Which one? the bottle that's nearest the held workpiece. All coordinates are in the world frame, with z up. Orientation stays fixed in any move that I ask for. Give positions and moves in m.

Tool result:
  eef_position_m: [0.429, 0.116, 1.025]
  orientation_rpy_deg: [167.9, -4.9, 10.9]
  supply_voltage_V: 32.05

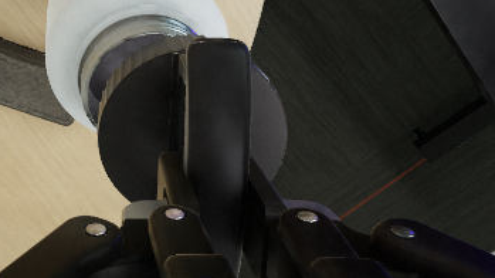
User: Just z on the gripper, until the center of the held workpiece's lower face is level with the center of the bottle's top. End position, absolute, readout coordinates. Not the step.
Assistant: [0.429, 0.116, 1.008]
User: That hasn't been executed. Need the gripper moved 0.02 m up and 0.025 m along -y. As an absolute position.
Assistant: [0.429, 0.091, 1.045]
